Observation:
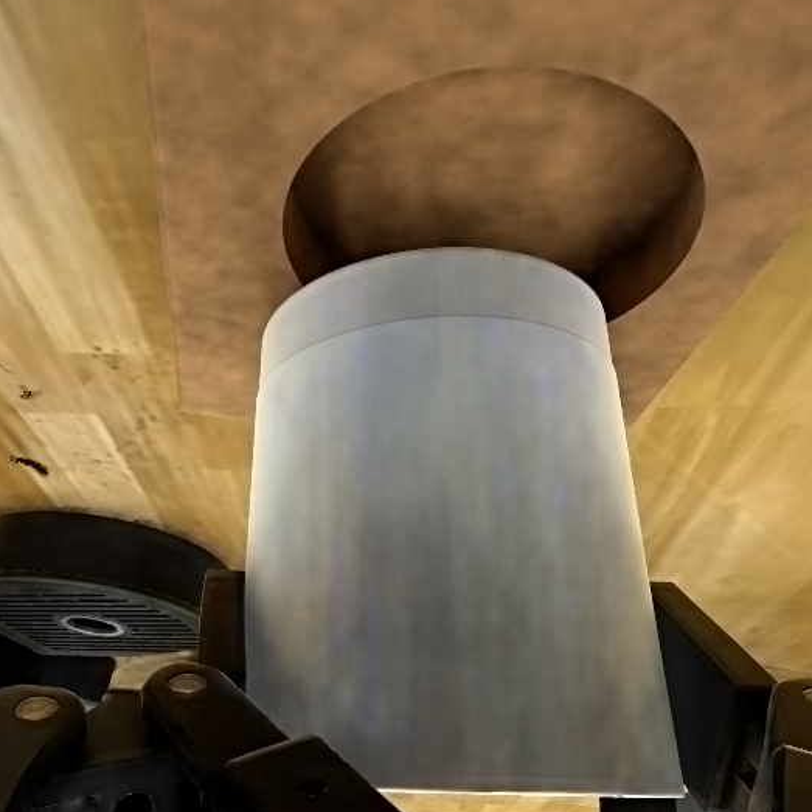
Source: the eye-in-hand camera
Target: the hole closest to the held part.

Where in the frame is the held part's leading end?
(427, 339)
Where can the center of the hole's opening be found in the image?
(481, 239)
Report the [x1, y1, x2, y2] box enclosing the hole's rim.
[282, 66, 704, 354]
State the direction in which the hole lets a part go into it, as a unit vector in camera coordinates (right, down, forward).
[0.13, -0.91, 0.39]
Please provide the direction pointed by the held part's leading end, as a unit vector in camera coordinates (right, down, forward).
[0.02, -0.96, 0.29]
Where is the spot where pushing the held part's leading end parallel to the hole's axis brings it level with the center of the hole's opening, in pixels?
(428, 317)
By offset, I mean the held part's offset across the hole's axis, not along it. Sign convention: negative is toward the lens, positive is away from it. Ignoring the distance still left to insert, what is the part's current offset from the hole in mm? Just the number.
22
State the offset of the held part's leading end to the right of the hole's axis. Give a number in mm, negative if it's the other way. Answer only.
-9
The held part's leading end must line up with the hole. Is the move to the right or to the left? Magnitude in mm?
Right, 9 mm
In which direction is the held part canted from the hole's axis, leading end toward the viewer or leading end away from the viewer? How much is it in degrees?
Toward, 7°
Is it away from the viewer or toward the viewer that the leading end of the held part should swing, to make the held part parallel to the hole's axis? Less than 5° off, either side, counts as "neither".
Away
